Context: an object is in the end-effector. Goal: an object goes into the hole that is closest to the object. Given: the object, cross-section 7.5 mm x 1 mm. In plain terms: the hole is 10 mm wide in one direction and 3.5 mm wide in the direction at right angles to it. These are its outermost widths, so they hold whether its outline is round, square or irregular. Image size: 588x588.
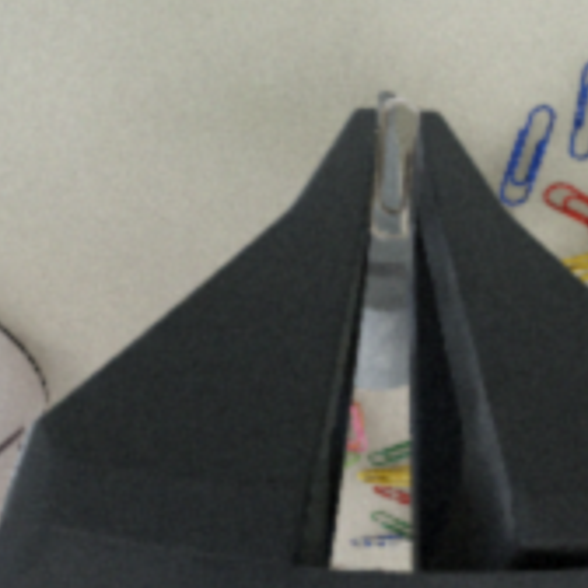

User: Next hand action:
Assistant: Twist the object 16° counterclockwise, as seen from its rear end. Then push it straight in.

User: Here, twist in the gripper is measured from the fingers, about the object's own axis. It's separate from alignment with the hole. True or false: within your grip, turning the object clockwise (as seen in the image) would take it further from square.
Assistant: True

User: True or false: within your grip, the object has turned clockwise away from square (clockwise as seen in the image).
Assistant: True

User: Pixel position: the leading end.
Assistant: (387, 240)

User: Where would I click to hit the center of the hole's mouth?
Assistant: (384, 269)

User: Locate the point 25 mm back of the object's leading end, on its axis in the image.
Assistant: (398, 110)

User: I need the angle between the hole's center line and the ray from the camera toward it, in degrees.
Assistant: 45°

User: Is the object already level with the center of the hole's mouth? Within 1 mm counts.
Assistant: No

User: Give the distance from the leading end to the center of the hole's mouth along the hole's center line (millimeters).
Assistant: 7.5 mm

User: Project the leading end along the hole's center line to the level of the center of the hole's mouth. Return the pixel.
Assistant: (385, 273)

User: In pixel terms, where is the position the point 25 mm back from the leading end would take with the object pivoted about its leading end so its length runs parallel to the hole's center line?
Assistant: (396, 110)

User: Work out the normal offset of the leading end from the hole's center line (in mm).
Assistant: 0.8 mm
